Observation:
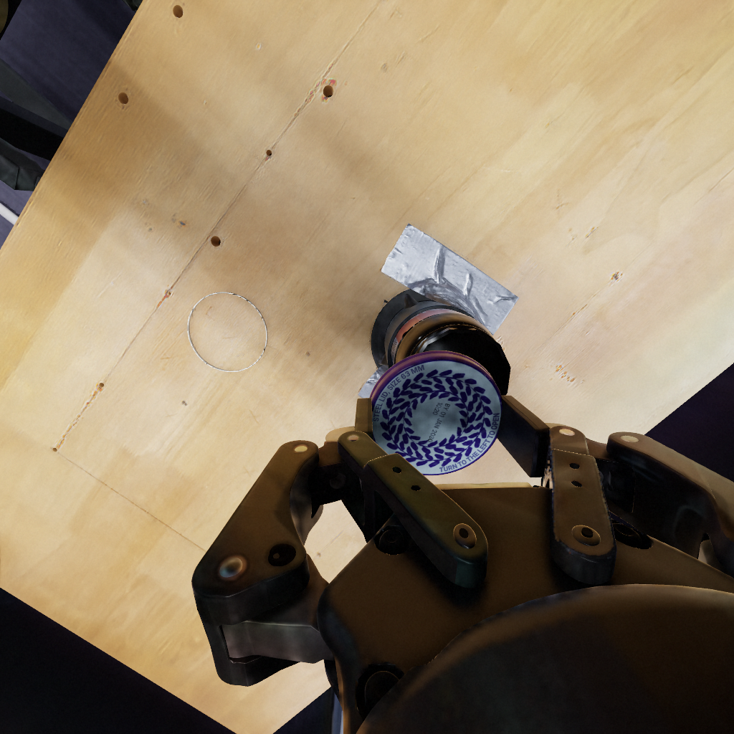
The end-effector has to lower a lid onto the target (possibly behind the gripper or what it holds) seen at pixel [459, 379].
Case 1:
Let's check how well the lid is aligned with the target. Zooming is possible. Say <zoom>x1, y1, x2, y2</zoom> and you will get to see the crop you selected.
<zoom>270, 250, 540, 520</zoom>
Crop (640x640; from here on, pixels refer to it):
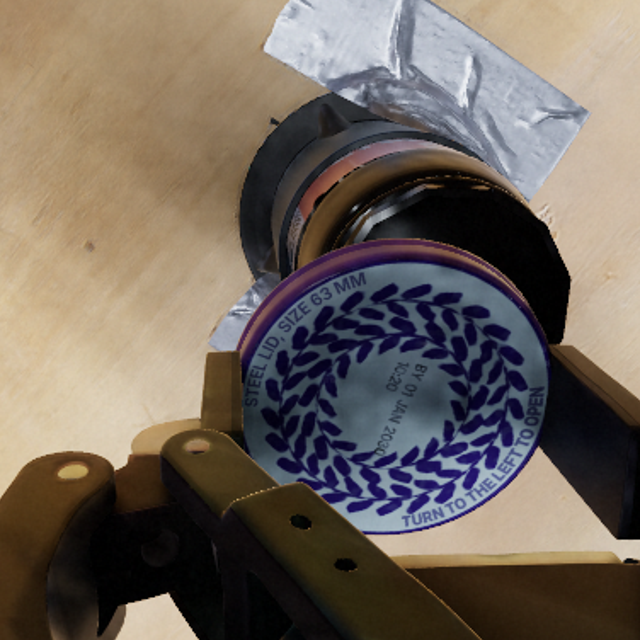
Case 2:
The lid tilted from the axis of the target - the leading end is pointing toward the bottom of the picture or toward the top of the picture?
up
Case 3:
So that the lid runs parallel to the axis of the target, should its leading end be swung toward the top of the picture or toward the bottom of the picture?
down
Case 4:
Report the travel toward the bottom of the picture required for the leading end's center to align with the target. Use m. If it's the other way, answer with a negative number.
-0.0096
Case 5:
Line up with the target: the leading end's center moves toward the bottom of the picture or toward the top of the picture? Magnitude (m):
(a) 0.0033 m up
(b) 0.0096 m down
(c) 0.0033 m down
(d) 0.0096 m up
d
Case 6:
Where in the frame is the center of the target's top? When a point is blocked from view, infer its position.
(448, 306)
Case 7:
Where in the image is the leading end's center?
(386, 386)
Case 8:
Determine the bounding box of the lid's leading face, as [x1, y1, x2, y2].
[230, 238, 544, 515]
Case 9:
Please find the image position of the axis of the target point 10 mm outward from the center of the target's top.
(459, 318)
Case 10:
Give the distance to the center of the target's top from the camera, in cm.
19.8 cm
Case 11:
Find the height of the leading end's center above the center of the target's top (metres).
0.0291 m
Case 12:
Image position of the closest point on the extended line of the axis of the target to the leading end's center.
(482, 345)
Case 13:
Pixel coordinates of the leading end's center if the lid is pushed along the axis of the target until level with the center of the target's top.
(366, 342)
